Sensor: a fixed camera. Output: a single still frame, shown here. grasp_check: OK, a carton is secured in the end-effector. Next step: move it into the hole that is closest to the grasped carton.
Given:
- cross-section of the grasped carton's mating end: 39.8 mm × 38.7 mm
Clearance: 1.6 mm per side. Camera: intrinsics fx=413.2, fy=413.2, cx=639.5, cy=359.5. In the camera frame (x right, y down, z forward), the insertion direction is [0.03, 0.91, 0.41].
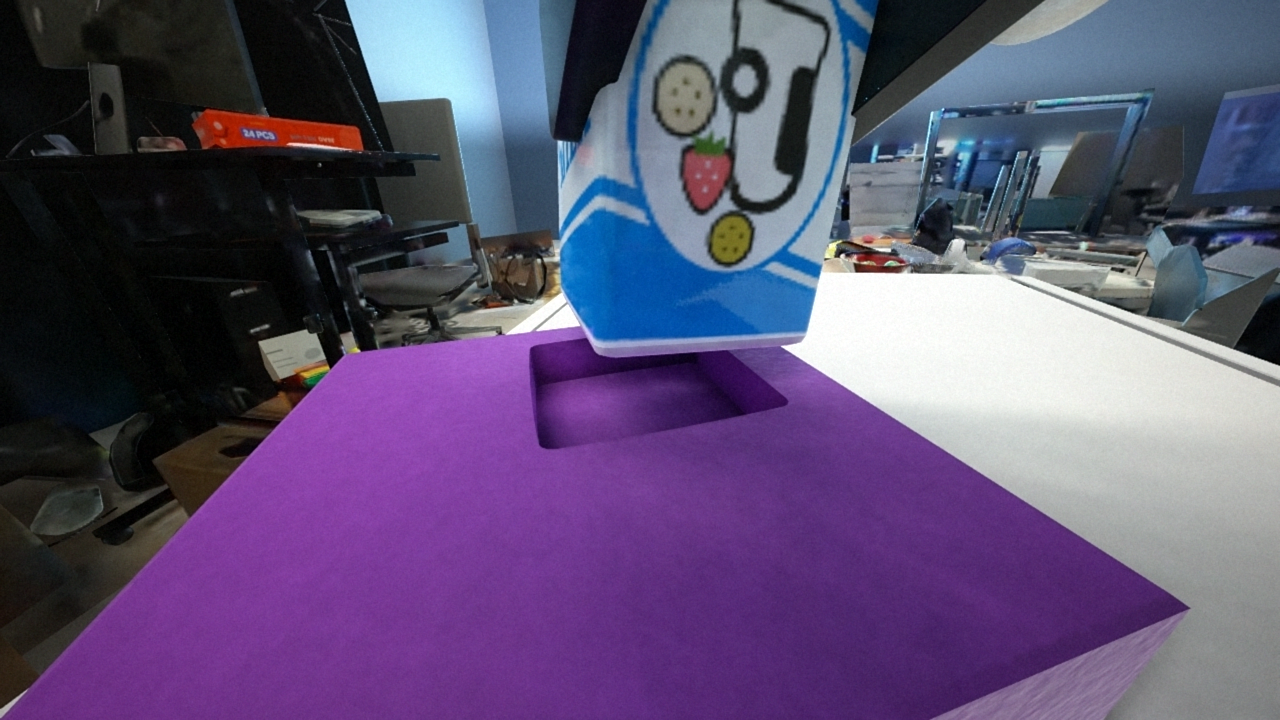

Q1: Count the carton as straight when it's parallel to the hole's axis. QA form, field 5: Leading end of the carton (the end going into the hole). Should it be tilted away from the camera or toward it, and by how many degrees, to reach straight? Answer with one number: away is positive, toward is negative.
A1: 1.8°
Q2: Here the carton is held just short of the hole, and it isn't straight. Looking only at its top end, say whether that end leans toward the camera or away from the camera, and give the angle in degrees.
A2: Away from the camera, 1.8°
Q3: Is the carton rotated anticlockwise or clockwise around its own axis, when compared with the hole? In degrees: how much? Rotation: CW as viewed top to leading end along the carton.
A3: 2.3 degrees anticlockwise
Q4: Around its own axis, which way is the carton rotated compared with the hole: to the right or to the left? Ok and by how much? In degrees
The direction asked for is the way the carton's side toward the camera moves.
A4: 2.3 degrees right
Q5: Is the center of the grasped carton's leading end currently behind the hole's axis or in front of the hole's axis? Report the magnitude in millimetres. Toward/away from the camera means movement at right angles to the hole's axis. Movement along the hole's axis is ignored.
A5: 5.8 mm behind
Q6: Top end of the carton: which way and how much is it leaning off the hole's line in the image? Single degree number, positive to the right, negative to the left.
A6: 5.0°
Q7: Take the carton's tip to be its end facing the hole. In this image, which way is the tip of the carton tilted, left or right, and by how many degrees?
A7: Left, 5.0 degrees
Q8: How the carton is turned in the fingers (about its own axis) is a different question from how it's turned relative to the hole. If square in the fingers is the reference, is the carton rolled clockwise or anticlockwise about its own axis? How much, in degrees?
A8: 1.2 degrees clockwise
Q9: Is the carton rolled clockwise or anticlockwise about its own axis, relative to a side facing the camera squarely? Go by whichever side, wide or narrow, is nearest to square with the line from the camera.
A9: anticlockwise
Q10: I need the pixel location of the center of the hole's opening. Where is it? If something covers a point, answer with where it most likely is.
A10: x=638, y=370
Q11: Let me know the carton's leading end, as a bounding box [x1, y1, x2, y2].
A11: [560, 294, 808, 362]
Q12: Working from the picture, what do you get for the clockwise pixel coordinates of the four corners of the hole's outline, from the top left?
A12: x=527, y=345, x=695, y=323, x=796, y=406, x=535, y=454
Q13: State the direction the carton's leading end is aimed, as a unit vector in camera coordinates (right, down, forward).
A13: [-0.06, 0.92, 0.39]
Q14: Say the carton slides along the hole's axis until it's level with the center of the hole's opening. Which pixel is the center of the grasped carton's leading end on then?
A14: x=668, y=357
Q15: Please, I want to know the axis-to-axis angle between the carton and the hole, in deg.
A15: 5.3
